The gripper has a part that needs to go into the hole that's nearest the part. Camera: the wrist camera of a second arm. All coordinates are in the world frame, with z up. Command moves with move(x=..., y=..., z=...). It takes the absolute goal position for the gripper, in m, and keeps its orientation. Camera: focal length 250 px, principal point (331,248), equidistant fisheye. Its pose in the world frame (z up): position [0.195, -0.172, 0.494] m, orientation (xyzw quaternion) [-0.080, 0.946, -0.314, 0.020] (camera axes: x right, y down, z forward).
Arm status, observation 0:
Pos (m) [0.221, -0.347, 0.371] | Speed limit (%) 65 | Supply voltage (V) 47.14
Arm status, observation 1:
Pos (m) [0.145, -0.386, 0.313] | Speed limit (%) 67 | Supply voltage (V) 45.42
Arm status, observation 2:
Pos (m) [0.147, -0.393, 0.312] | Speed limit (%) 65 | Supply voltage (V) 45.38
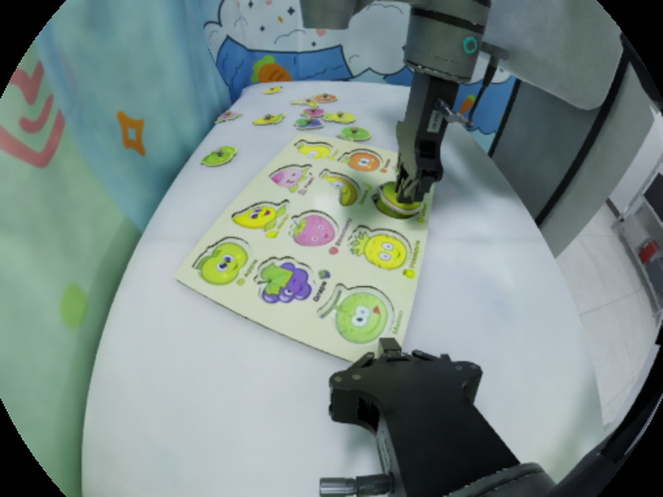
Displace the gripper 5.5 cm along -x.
move(x=0.092, y=-0.393, z=0.312)
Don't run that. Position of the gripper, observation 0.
[0.221, -0.347, 0.371]
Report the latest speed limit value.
65%
